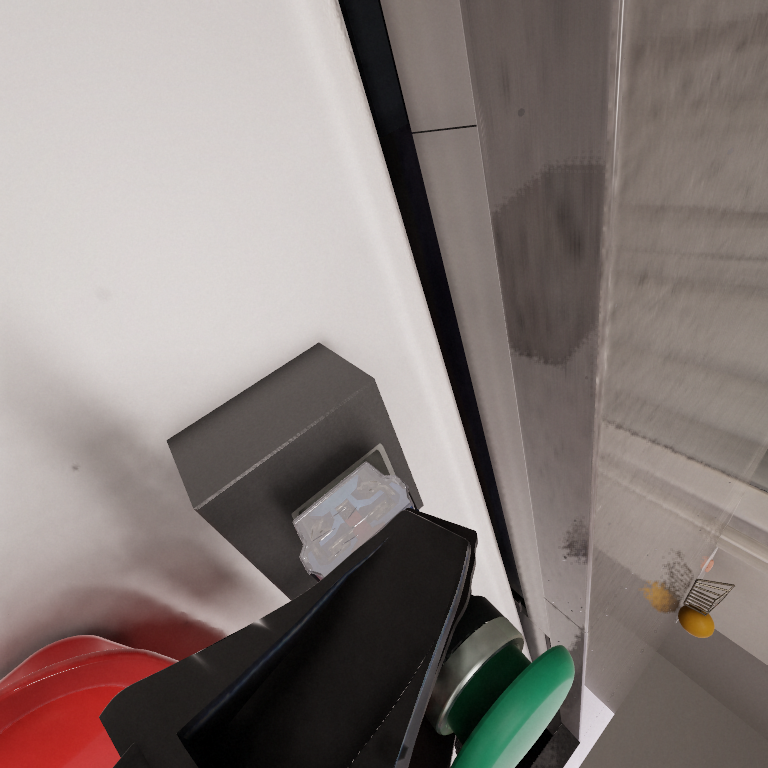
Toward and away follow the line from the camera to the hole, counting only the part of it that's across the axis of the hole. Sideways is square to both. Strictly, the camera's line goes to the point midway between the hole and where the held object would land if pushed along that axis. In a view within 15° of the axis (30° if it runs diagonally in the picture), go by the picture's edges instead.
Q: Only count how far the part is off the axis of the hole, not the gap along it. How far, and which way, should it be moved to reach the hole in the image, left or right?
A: 4.3 mm right
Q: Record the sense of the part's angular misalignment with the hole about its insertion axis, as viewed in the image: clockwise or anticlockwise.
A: anticlockwise
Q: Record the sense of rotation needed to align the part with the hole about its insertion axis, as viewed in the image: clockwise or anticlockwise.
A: clockwise
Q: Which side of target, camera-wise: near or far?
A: Near.
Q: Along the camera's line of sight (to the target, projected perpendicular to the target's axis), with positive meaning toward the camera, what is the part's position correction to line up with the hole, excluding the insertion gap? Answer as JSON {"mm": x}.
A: {"mm": -20.2}
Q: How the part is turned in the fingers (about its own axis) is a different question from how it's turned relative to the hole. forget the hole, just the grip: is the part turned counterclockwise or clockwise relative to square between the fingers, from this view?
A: counterclockwise
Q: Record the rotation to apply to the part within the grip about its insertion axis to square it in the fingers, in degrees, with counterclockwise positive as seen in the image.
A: -6°
